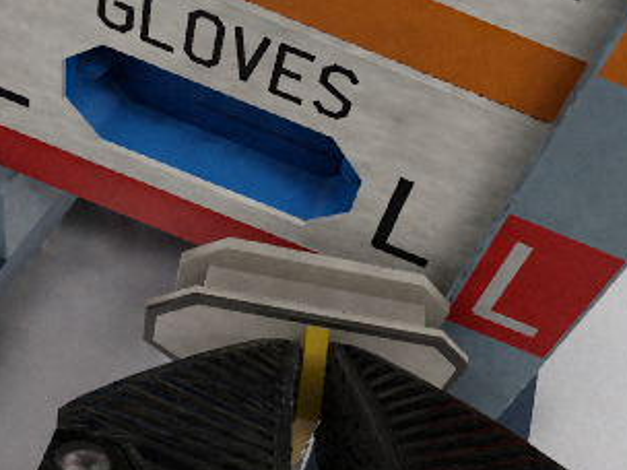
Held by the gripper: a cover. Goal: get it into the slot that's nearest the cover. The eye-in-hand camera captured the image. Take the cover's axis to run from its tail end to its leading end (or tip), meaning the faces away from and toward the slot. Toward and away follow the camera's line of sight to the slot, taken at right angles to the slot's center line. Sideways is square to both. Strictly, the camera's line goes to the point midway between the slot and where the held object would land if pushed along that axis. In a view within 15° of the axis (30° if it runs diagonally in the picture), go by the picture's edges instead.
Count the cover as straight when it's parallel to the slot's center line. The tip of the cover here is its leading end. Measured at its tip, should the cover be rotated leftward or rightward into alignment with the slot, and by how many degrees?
Rightward, 13°
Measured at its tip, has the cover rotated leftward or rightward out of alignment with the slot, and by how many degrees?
Leftward, 13°
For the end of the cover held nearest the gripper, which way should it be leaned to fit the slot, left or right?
left
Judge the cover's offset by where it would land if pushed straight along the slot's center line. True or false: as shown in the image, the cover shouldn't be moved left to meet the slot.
False
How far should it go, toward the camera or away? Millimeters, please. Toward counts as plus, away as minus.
+12.3 mm
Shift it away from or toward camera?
Toward
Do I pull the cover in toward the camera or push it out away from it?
Pull it in toward the camera, 12.3 mm.
